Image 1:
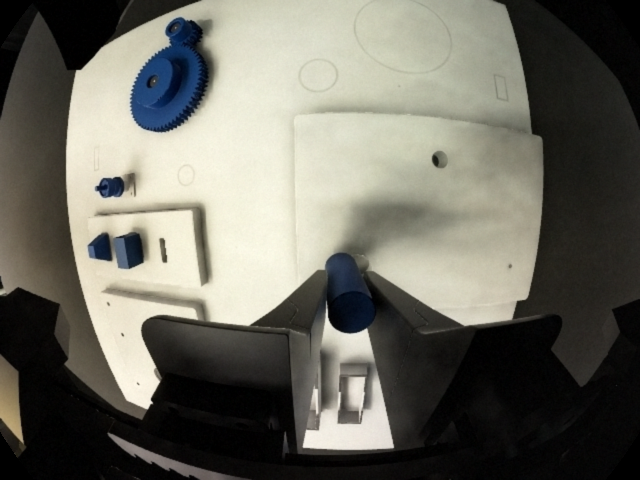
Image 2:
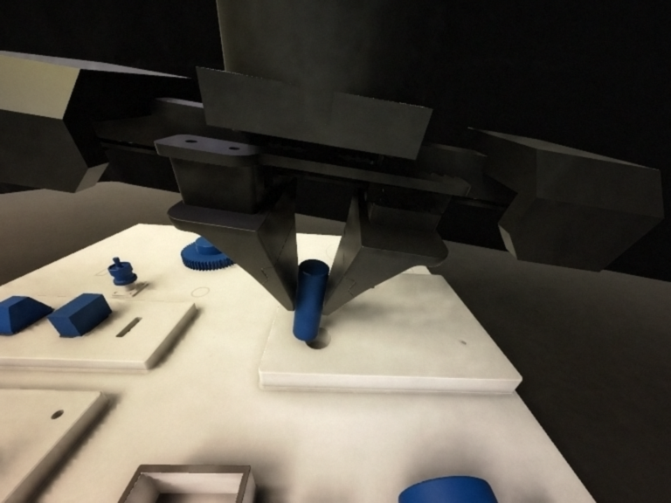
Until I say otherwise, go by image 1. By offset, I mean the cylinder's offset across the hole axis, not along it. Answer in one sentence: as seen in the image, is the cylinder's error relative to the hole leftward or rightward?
Its error is leftward.

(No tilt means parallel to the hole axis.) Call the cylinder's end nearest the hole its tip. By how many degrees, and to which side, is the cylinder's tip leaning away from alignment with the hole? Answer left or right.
5 degrees, left

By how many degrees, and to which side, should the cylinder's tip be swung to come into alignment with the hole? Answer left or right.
5 degrees, right

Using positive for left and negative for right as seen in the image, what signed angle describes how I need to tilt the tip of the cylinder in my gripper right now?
-5°

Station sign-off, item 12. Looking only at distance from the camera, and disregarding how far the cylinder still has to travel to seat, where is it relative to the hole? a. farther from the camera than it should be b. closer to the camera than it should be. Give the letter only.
b

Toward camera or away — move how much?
2.9 mm away from the camera.
